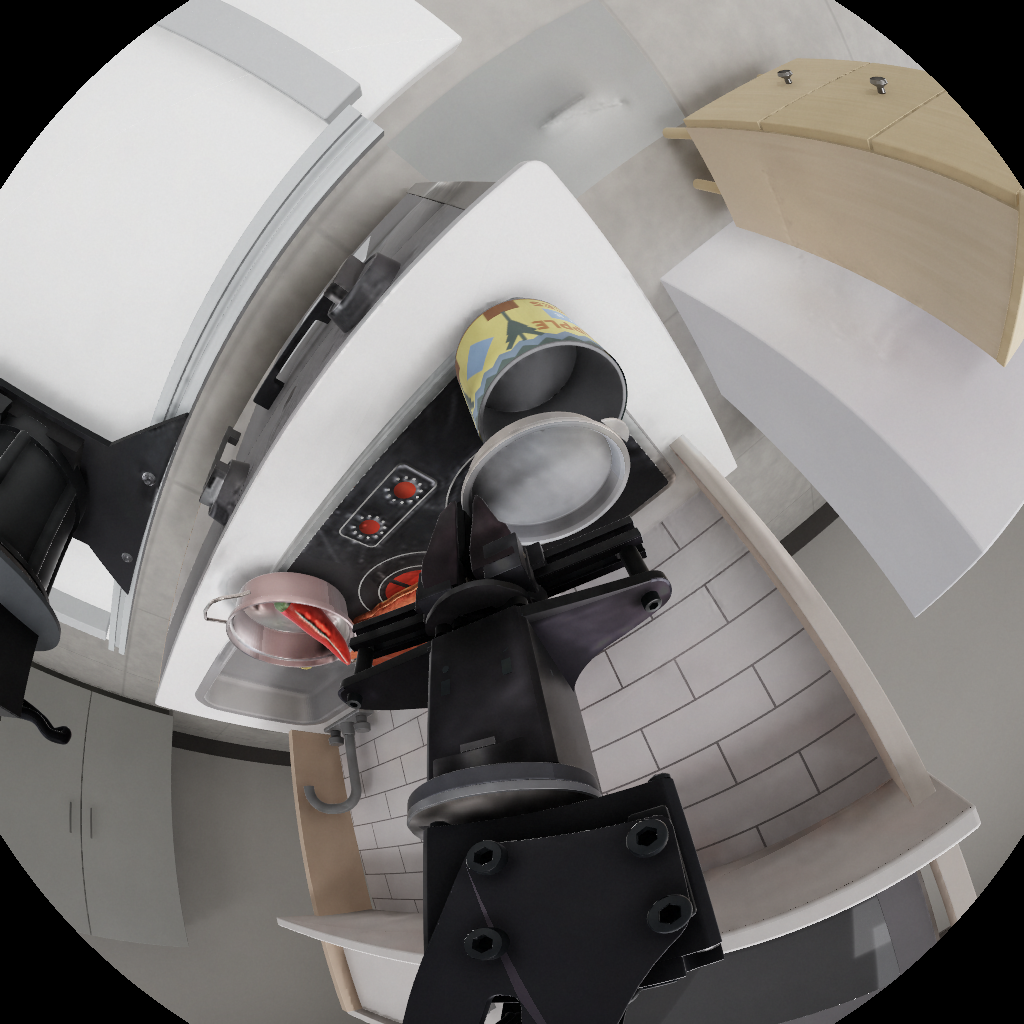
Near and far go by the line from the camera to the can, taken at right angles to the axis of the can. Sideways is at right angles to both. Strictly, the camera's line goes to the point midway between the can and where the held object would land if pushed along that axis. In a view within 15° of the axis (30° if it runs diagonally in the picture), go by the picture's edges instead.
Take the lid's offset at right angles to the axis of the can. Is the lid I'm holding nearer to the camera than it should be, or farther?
It's farther than it should be.
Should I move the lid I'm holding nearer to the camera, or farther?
I should move it nearer.
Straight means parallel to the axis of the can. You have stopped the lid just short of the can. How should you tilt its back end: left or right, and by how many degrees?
Right, 3°
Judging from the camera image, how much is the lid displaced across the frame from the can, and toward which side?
16 mm toward the left
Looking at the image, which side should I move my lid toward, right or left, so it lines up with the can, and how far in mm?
Right, 16 mm
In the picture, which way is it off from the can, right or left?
left
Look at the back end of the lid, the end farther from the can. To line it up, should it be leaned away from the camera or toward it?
Toward it
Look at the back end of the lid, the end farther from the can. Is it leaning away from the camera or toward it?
Away
